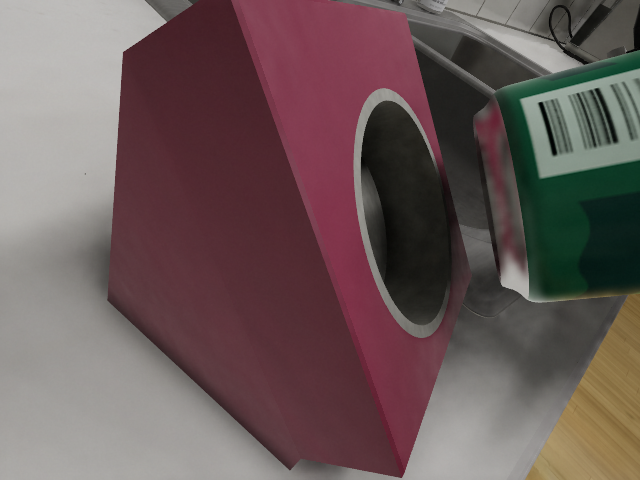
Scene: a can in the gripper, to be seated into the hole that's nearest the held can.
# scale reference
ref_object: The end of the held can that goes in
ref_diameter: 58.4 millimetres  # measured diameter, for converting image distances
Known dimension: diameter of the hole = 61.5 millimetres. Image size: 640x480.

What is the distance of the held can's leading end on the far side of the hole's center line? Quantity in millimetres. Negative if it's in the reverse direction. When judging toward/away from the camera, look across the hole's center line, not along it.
13.1

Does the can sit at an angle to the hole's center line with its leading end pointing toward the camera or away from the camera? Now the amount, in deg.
12.0° toward

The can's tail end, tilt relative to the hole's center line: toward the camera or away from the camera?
Away

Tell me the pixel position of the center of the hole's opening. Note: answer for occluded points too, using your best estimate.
(413,212)

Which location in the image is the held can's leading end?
(486,201)

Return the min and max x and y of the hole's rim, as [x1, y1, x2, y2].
[360, 101, 448, 324]

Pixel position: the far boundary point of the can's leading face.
(483,201)

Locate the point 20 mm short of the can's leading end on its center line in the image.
(566,187)

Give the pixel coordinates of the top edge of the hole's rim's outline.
(394,102)

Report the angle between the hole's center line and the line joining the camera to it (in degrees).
70.6

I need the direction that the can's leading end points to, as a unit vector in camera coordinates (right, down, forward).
[-0.92, 0.16, 0.36]

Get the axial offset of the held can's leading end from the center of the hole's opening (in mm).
16.7

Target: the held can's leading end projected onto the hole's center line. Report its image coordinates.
(476,200)

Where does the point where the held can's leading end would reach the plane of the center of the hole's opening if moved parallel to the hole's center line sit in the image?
(428,211)
